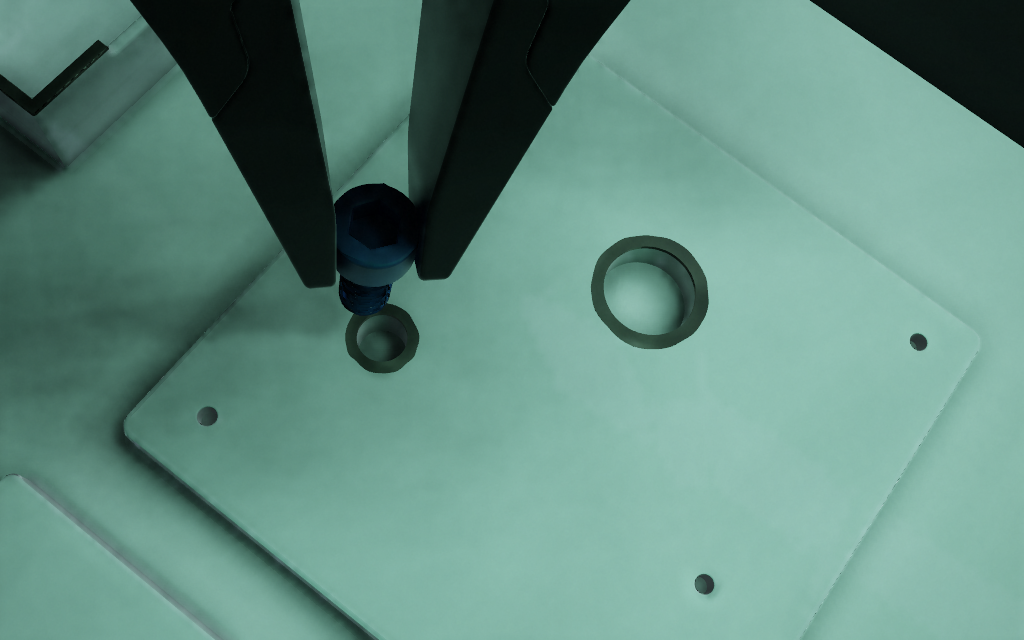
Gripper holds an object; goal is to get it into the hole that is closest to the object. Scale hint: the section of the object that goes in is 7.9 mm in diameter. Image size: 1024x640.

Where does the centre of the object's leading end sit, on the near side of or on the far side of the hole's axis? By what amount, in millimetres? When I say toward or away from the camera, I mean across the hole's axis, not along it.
1.5 mm to the far side
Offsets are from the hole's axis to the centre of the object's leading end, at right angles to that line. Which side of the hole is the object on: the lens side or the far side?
the far side
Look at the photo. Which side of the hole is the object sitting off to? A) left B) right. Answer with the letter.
A
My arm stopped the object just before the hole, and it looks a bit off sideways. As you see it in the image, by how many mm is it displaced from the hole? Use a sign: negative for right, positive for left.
+2.7 mm
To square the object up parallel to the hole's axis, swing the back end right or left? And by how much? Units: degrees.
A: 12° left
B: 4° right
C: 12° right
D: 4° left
D
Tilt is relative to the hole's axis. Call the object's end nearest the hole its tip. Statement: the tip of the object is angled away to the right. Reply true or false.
false
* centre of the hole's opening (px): [382, 337]
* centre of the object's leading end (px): [364, 293]
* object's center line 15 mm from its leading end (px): [369, 259]
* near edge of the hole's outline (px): [383, 361]
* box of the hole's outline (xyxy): [356, 313, 407, 361]
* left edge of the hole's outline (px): [356, 338]
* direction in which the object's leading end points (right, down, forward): [-0.18, 0.30, 0.93]
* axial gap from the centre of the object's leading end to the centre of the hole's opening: 18.7 mm
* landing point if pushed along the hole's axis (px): [366, 329]
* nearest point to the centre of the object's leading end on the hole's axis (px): [381, 301]
